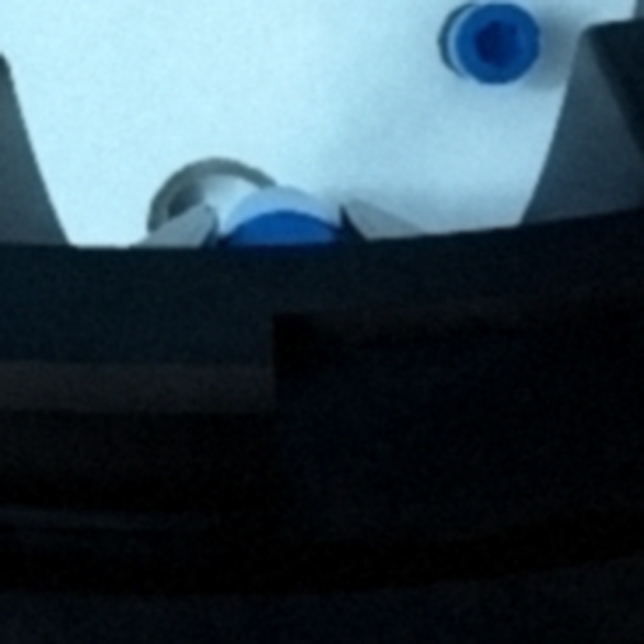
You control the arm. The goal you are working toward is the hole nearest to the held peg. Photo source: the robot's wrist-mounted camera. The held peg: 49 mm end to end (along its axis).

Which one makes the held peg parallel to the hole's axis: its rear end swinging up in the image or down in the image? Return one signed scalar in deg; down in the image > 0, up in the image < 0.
4

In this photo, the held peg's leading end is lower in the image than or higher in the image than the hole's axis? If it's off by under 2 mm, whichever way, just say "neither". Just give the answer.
neither

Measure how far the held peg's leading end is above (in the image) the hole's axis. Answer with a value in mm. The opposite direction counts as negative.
1
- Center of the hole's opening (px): (220, 226)
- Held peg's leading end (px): (279, 237)
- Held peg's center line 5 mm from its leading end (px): (279, 240)
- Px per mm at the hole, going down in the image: 6.0

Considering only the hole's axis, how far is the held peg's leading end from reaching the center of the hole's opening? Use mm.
Hard to tell from nearly end-on: roughly 0 to 20 mm. A side view would help.
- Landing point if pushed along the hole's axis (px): (277, 220)
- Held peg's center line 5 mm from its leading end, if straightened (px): (279, 243)
